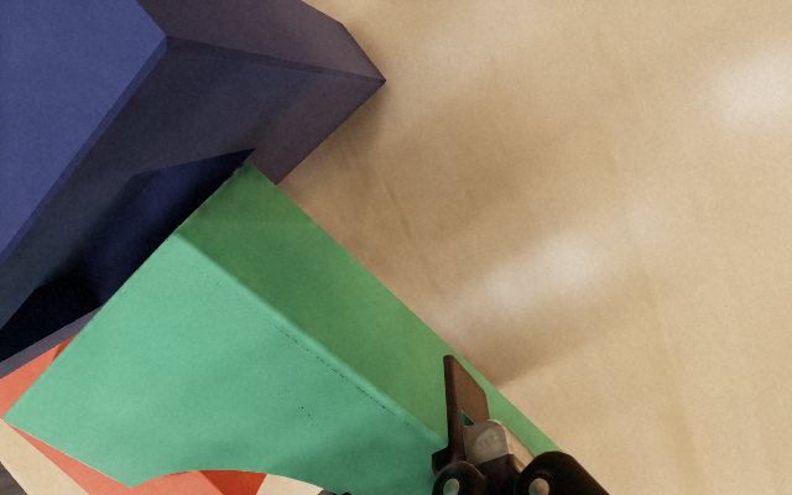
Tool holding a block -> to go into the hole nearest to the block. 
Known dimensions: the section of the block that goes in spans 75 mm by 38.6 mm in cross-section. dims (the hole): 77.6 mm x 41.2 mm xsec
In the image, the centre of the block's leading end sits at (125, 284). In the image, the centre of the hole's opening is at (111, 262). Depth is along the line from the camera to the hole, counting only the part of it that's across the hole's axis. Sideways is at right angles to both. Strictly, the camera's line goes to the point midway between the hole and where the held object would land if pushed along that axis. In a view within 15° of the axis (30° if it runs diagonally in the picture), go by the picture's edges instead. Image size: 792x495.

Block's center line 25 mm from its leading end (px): (211, 343)
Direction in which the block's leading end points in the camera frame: [-0.67, -0.65, -0.35]
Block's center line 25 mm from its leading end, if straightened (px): (199, 358)
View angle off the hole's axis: 78°
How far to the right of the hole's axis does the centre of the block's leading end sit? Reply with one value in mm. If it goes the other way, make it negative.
-1.1
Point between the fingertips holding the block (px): (417, 393)
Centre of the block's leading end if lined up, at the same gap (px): (129, 280)
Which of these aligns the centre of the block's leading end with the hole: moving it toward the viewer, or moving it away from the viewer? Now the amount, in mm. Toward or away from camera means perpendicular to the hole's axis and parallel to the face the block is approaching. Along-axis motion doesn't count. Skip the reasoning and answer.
1.8 mm toward
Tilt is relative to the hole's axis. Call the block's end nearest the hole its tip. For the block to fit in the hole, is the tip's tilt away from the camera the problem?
No
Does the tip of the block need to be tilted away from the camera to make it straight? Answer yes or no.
yes
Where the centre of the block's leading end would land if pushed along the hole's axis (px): (108, 266)
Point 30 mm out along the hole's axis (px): (201, 353)
